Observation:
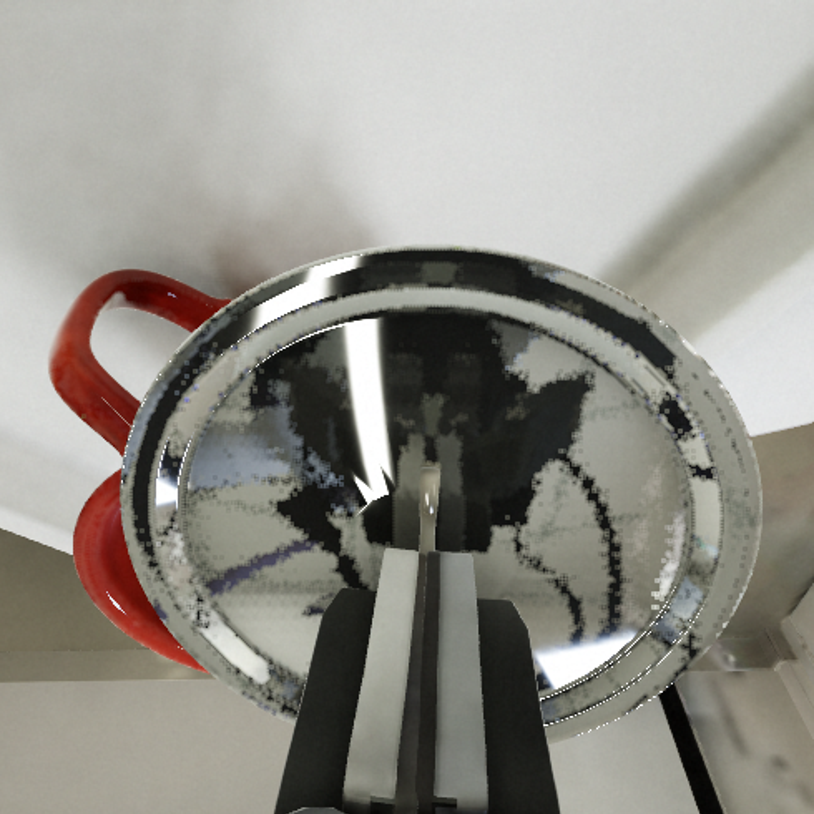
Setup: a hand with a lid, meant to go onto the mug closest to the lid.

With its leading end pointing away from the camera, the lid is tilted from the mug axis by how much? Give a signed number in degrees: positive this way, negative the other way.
12
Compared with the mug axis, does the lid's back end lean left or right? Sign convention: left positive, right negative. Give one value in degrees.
5
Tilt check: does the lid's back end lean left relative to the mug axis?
yes
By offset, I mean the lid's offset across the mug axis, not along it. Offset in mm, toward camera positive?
35.9 mm
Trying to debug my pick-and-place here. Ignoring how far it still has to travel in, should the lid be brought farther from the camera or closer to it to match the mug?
Farther
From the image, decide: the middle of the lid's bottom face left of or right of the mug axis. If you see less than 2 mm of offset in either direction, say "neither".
right
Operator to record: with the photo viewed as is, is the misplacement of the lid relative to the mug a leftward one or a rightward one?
Rightward
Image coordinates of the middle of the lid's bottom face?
(425, 548)
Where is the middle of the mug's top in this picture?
(287, 595)
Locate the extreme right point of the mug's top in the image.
(491, 610)
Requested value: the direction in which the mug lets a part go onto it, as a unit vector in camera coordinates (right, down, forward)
[0.02, -0.64, 0.77]
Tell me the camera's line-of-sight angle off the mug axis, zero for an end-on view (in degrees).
57
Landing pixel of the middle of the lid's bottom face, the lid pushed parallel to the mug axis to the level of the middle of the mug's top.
(423, 495)
